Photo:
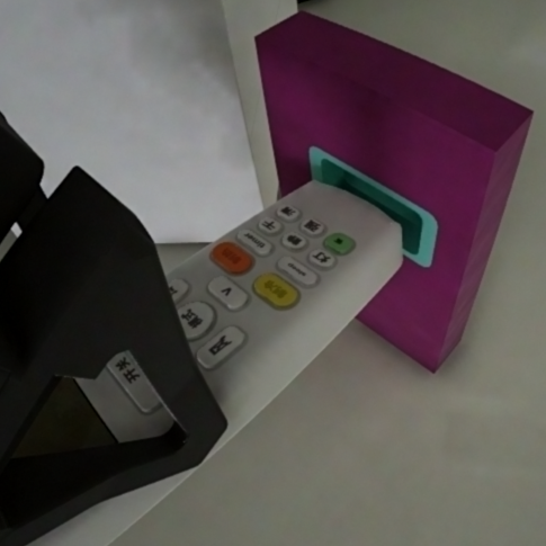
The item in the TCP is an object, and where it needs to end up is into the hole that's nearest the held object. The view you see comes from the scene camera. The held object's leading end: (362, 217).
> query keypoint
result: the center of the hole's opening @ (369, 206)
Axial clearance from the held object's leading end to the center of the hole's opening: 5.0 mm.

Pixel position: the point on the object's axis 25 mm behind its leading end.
(307, 260)

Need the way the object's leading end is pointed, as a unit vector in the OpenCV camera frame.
[0.67, -0.57, 0.48]

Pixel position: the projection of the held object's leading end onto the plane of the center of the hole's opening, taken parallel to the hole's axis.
(371, 208)

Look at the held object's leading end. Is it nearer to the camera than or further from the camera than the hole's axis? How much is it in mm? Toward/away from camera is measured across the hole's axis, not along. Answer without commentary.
nearer, 0.6 mm

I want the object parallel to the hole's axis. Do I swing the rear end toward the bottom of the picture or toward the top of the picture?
down

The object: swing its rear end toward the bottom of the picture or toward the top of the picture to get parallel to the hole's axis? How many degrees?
down, 5 degrees

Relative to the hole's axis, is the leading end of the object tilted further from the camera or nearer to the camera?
further

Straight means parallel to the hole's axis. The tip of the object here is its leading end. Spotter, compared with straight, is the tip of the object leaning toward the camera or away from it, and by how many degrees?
Away from the camera, 2°

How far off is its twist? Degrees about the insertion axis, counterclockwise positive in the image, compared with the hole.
+9

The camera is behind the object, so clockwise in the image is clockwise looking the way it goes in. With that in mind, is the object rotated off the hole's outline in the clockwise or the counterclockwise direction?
It's rotated off in the counterclockwise direction.
